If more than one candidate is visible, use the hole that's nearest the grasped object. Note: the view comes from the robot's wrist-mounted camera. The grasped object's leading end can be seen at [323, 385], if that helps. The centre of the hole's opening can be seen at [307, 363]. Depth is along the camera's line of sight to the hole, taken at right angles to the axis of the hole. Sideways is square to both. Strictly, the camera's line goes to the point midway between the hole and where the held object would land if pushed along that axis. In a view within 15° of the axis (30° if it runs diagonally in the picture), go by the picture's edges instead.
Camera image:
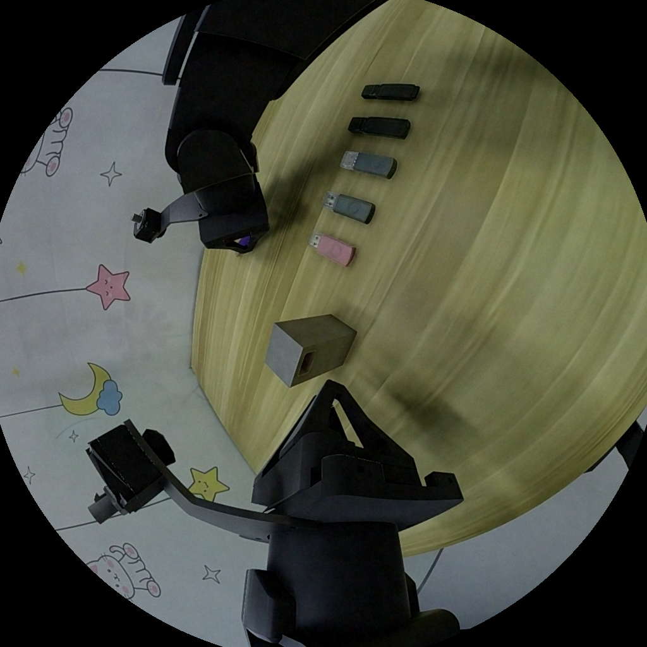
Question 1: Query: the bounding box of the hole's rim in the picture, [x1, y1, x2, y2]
[297, 350, 316, 376]
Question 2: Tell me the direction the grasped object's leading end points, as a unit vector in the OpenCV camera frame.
[-0.67, -0.62, 0.41]
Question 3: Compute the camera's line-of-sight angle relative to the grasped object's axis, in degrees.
77 deg
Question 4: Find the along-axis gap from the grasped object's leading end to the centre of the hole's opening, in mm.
16.0 mm
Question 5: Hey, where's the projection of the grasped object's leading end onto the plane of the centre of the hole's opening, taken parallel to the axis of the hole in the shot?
[308, 372]
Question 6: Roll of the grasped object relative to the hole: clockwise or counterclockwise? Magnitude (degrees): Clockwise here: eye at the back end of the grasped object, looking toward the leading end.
Clockwise, 7 deg
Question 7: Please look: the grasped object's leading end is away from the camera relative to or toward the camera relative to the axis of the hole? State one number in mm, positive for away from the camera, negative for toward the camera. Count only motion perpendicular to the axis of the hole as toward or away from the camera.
12.6
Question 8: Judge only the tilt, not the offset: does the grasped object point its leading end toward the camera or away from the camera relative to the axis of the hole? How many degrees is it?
Toward, 8 deg
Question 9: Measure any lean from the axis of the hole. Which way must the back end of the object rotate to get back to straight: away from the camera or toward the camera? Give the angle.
Toward the camera, 8°
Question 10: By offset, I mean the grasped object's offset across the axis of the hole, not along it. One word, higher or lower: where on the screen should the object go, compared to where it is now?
higher
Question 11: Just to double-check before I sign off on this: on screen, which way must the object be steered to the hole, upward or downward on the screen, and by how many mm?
Upward, 4.4 mm
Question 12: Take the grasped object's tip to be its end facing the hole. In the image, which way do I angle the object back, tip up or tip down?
Tip down
